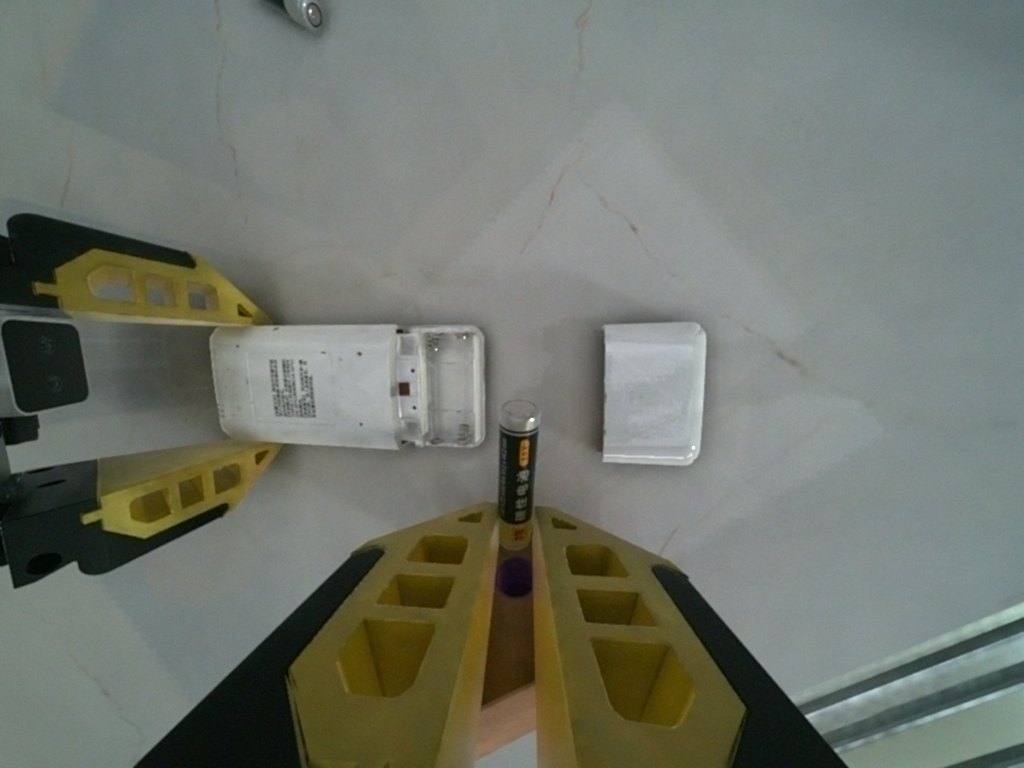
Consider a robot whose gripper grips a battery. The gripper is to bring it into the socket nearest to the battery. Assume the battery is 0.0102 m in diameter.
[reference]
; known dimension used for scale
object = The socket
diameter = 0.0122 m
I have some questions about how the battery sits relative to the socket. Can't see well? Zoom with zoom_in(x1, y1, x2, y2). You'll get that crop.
zoom_in(430, 410, 680, 660)
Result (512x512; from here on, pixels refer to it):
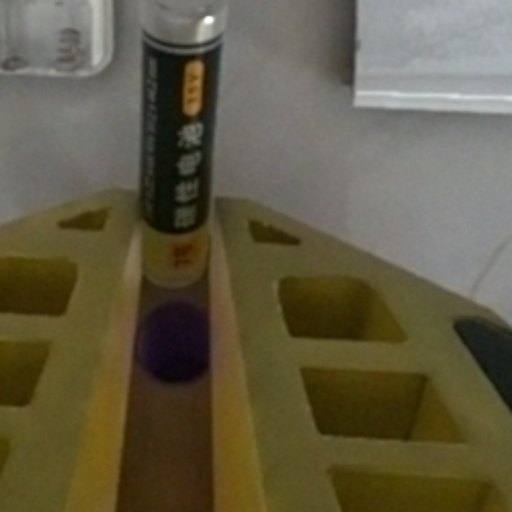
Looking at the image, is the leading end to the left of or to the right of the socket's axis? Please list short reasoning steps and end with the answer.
Leading end at [171, 264], socket at [176, 341]
Gap along the axis ≈ 16.3 mm
Pushed straight in, it lands at [179, 330]
Its miss has a component of 4.7 px to the right
Scale that way ≈ 6.37 px/mm
Offset = 4.7 / 6.37 = 0.7 mm
Answer: Right
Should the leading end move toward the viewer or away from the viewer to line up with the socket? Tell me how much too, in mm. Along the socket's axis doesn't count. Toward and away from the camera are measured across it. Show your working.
Leading end at [171, 264], socket at [176, 341]
Gap along the axis ≈ 16.3 mm
Pushed straight in, it lands at [179, 330]
Its miss has a component of 10.5 px away from the viewer
Scale that way ≈ 6.45 px/mm
Offset = 10.5 / 6.45 = 1.6 mm
Answer: 1.6 mm toward
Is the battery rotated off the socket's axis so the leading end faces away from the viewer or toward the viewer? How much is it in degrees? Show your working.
Leading end at [171, 264]
30 mm back along its center line: [179, 96]
If it were straight, that would be at [153, 108]
The difference has a component of 10.1 px away from the viewer
At about 5.45 px/mm, that's 10.1 / 5.45 = 1.9 mm
Its rear end leans asin(1.9 / 30) = 4° that way, so its leading end points toward the viewer
Answer: 4° toward
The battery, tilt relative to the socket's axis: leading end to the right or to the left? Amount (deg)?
7° left
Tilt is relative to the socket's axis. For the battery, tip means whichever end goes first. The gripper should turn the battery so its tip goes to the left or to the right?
So the tip goes to the right.
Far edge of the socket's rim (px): [171, 303]
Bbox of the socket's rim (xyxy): [137, 303, 215, 383]
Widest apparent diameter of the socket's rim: 81 px
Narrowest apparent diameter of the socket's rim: 77 px
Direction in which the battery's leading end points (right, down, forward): [-0.03, 0.92, 0.40]
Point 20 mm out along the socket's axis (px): [165, 258]
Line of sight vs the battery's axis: 39°
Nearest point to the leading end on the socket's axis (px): [168, 275]
